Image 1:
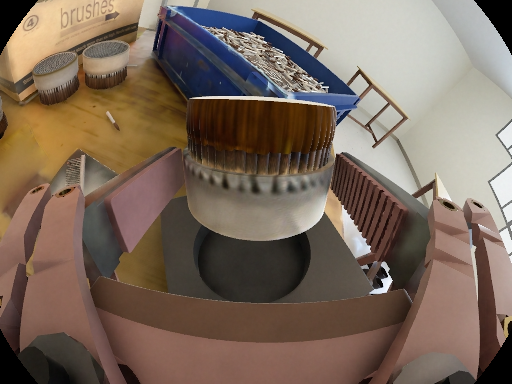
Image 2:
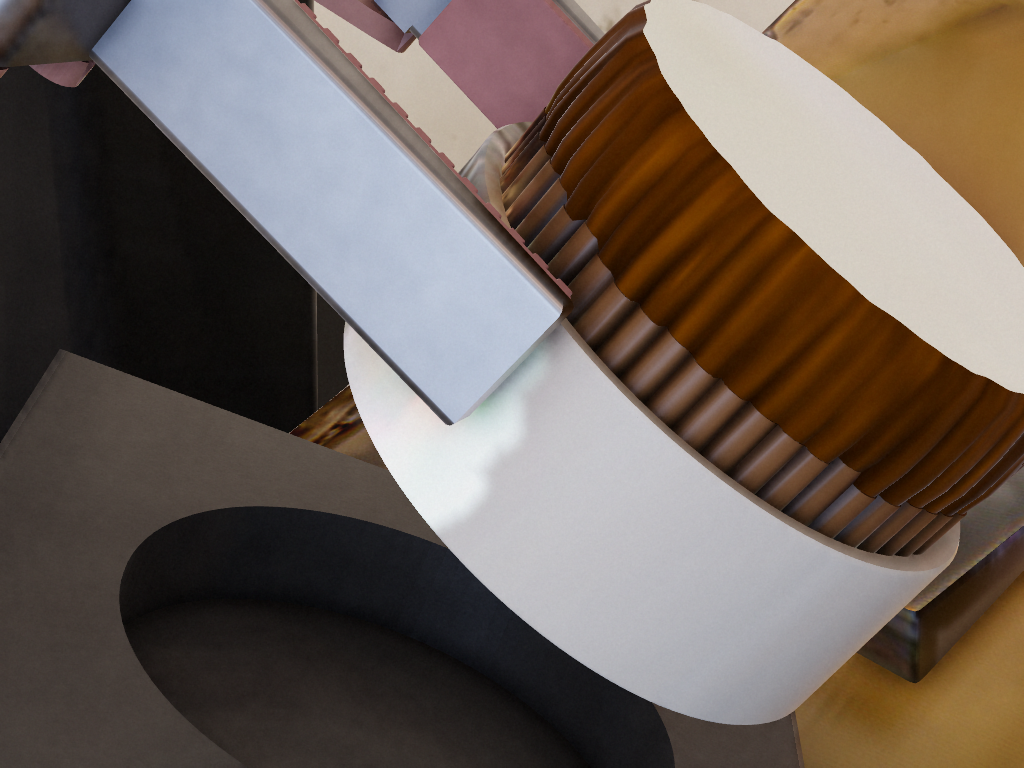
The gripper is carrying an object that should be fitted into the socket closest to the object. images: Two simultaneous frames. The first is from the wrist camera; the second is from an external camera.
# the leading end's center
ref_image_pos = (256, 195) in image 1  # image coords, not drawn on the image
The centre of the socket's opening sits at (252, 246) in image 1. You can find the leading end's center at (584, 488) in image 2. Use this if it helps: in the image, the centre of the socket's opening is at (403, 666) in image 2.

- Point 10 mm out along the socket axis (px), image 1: (253, 239)
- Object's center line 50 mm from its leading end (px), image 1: (261, 110)
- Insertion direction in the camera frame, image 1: [-0.05, 0.70, 0.72]
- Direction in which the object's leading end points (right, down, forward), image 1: [-0.05, 0.88, 0.47]
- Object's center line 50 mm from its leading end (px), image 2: (830, 226)
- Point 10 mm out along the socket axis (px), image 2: (427, 609)
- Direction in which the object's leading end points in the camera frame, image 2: [-0.61, 0.68, 0.40]
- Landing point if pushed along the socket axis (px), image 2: (483, 715)
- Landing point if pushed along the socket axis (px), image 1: (253, 230)
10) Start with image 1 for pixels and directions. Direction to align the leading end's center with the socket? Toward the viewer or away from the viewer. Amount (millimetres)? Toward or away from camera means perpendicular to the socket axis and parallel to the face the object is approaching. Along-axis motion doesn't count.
Toward, 14 mm
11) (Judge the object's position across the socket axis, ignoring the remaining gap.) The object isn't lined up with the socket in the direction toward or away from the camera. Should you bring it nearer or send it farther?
Nearer
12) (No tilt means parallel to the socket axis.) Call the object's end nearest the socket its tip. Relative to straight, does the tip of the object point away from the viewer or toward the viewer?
toward
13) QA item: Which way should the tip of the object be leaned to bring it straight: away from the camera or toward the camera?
The tip should be leaned 17° away from the camera.
